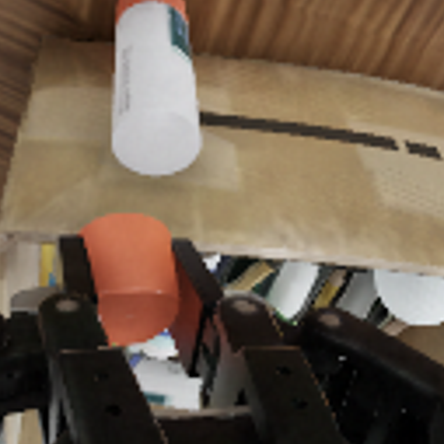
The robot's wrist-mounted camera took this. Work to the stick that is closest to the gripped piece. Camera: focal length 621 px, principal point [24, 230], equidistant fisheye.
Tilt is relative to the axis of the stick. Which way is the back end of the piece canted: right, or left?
It's canted right.
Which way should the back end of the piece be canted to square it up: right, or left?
It should be canted left.
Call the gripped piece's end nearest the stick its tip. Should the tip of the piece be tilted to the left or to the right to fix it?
The tip should be tilted to the right.
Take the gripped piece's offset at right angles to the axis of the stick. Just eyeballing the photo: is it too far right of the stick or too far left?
It's too far left.
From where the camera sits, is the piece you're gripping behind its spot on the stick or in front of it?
Behind
